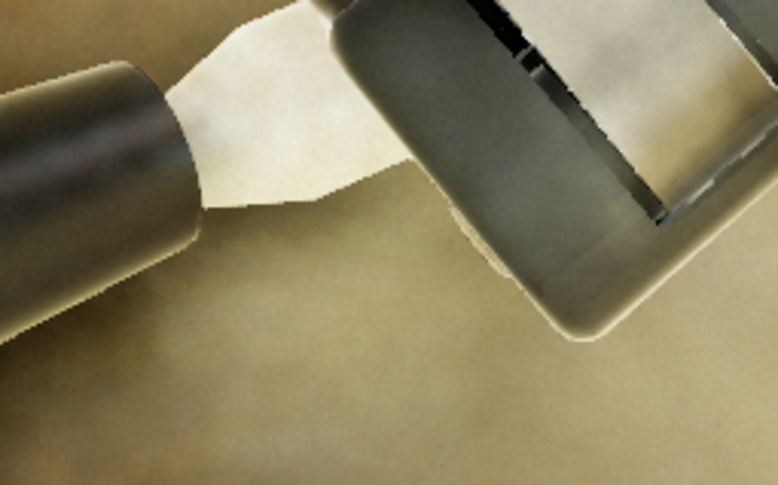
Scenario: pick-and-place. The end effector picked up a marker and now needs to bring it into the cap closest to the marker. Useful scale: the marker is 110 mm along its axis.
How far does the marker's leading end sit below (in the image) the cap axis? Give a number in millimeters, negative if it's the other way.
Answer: +1

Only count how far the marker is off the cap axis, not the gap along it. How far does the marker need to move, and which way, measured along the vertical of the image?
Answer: 1 mm toward the top

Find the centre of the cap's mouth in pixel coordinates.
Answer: (150, 154)

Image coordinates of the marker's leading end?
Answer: (167, 160)

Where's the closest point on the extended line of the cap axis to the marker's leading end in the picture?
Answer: (169, 146)

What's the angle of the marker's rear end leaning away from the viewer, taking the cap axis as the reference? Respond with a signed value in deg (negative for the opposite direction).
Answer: +0.6

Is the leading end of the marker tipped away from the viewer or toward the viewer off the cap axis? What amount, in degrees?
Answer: toward, 0.6°

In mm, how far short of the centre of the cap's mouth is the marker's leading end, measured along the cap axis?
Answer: 2 mm

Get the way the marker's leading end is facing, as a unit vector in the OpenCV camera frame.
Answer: [-0.84, 0.36, -0.41]

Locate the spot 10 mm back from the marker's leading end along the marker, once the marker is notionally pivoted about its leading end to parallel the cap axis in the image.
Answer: (280, 114)

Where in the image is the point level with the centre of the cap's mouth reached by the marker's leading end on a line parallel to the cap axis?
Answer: (148, 168)

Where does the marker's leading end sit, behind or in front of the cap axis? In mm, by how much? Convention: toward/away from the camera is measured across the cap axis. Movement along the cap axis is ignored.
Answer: behind, 2 mm

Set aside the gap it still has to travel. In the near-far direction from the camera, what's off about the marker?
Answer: It's too far from the camera.
